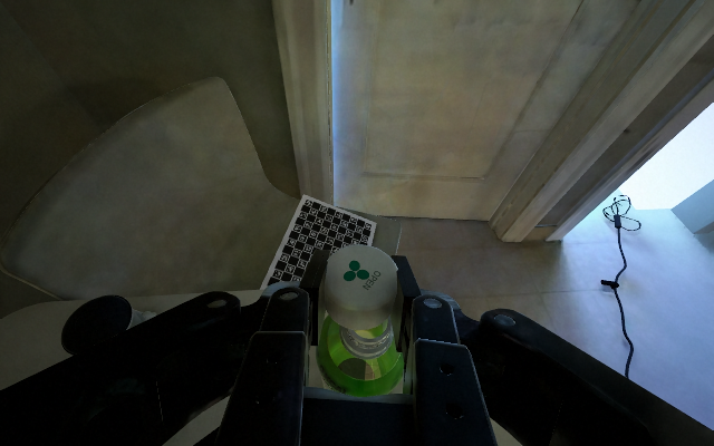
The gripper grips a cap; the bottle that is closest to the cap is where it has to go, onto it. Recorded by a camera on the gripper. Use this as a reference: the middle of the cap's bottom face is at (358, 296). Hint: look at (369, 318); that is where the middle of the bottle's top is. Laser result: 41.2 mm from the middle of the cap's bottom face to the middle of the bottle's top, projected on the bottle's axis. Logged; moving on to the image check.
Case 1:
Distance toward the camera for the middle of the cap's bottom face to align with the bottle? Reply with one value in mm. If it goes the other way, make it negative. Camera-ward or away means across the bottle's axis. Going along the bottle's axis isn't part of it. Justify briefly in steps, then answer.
Leading end at (358, 296), bottle at (369, 318)
Gap along the axis ≈ 41.2 mm
Pushed straight on, it lands at (354, 327)
Its miss has a component of 11.1 px toward the camera
Scale that way ≈ 1.86 px/mm
Offset = 11.1 / 1.86 = 6.0 mm
So: -6.0
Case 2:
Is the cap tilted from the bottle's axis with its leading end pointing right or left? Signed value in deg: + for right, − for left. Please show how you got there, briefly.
Leading end at (358, 296)
10 mm back along its center line: (360, 283)
If it were straight, that would be at (360, 286)
The difference has a component of 0.7 px left
At about 2.54 px/mm, that's 0.7 / 2.54 = 0.3 mm
Its top leans asin(0.3 / 10) = 2° that way, so its leading end points right
So: 2
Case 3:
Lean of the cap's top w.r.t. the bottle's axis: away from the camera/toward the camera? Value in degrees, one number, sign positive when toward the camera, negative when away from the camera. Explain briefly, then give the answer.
If it were straight, the cap would be seen about 23° from end-on
It's seen about 29° from end-on
Its top leans 29 - 23 = 6° away from the camera, so its leading end points toward the camera
So: -6
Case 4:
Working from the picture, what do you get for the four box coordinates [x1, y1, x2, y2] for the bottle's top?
[346, 297, 391, 342]
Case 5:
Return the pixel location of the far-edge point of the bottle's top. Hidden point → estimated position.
(372, 297)
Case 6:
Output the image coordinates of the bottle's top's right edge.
(391, 323)
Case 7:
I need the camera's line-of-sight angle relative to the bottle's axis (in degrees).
19°
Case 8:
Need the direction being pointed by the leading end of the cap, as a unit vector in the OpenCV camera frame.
[-0.04, 0.68, 0.73]
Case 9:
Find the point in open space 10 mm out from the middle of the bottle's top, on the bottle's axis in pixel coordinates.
(370, 312)
